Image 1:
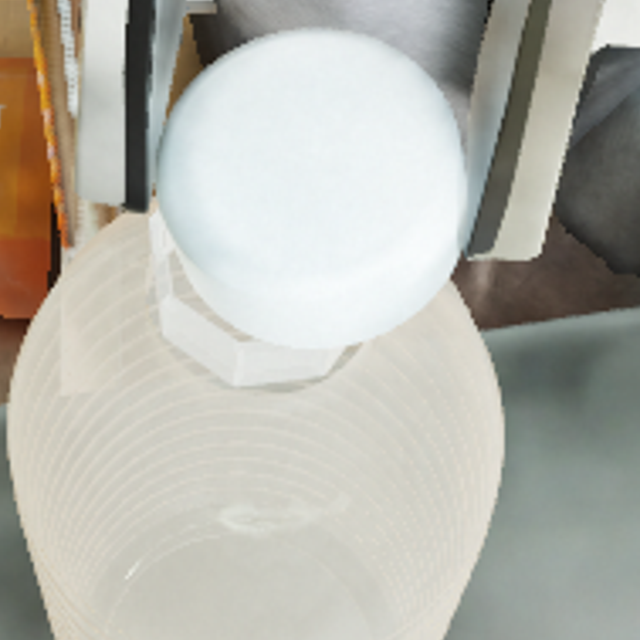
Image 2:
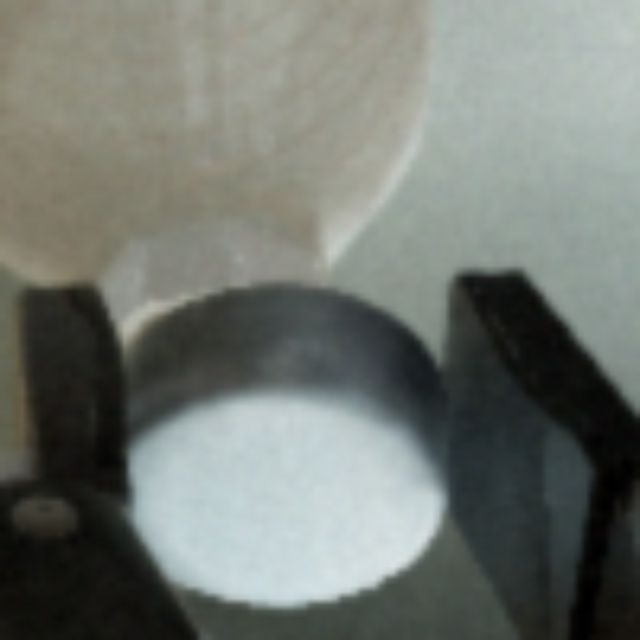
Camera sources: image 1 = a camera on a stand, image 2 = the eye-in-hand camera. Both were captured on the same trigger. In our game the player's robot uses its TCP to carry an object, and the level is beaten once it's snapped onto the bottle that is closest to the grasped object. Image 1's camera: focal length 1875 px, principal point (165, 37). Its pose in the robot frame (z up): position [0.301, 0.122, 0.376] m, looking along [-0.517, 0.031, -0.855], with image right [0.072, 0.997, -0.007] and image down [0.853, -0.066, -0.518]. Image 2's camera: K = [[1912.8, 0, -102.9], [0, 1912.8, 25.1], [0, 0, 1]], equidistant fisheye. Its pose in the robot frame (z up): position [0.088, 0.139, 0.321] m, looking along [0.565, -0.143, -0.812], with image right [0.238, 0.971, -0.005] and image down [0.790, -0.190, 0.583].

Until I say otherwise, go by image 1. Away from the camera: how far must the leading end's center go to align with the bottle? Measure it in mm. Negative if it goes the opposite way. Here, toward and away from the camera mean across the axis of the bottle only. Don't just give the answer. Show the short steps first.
Image 1: leading end at (320, 213), bottle at (264, 245)
Image 2: leading end at (281, 400), bottle at (215, 379)
Let g be the gap along the axis, d the offset away from image 1's camera, and s the offset to the right in image 1
s ≈ 5.3 mm
In image 1 it looks 3.8 mm out along the axis: 0.42 g + 0.91 d - 0.03 s = 3.8
In image 2 it looks 2.9 mm out along the axis: 0.73 g - 0.67 d + 0.13 s = 2.9
Solving: g = 4.9 mm, d = 2.1 mm
Final answer: -2.1

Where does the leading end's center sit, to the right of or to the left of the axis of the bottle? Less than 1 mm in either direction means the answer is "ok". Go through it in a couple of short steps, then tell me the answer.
Leading end at (320, 213), bottle at (264, 245)
Gap along the axis ≈ 4.9 mm
Pushed straight on, it lands at (317, 234)
Its miss has a component of 51.2 px to the right
Scale that way ≈ 9.64 px/mm
Offset = 51.2 / 9.64 = 5.3 mm
Final answer: Right

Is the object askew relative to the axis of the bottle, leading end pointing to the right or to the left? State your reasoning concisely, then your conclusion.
Leading end at (320, 213)
10 mm back along its center line: (306, 166)
If it were straight, that would be at (327, 168)
The difference has a component of 20.3 px to the left
At about 10.29 px/mm, that's 20.3 / 10.29 = 2.0 mm
Its tail end leans asin(2.0 / 10) = 12° that way, so its leading end points to the right
Final answer: Right
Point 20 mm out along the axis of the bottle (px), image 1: (272, 156)
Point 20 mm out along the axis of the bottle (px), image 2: (241, 546)
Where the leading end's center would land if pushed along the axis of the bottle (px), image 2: (273, 361)
